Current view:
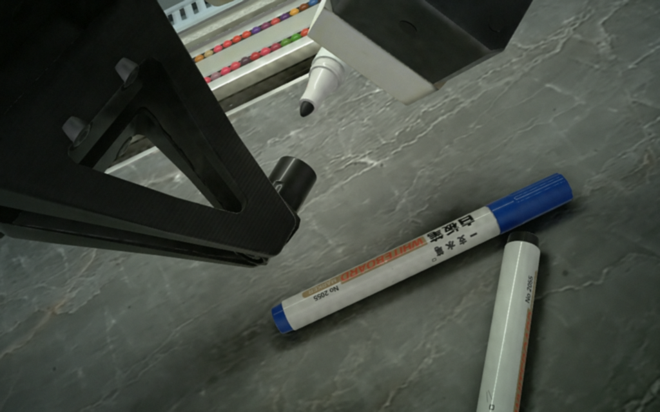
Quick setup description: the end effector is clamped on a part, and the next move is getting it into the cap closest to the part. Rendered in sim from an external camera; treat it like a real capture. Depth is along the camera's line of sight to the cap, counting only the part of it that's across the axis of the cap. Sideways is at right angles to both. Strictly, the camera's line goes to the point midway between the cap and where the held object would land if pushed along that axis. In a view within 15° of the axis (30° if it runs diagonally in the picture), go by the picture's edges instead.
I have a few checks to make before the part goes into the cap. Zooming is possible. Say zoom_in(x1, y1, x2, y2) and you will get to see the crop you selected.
zoom_in(190, 10, 390, 210)
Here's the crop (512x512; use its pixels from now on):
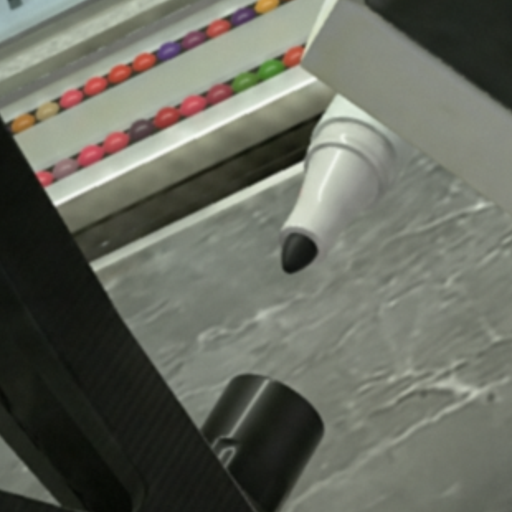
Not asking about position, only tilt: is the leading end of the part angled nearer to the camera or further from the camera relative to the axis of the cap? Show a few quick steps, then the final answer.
Leading end at [286, 271]
30 mm back along its center line: [371, 130]
If it were straight, that would be at [382, 119]
The difference has a component of 14.6 px further from the camera
At about 4.75 px/mm, that's 14.6 / 4.75 = 3.1 mm
Its rear end leans asin(3.1 / 30) = 6° that way, so its leading end points nearer to the camera
Answer: Nearer
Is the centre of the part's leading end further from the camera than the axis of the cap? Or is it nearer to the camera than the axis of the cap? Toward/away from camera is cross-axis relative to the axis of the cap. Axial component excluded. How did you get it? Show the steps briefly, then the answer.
Leading end at [286, 271], cap at [276, 409]
Gap along the axis ≈ 14.8 mm
Pushed straight in, it lands at [233, 355]
Its miss has a component of 24.1 px nearer to the camera
Scale that way ≈ 3.83 px/mm
Offset = 24.1 / 3.83 = 6.3 mm
Answer: Nearer
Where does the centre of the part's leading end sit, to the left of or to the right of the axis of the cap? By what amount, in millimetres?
Left, 8.2 mm
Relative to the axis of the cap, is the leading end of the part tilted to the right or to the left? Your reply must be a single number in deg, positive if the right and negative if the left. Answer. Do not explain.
+1
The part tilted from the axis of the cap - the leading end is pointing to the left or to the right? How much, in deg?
Right, 1°
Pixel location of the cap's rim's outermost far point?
[263, 428]
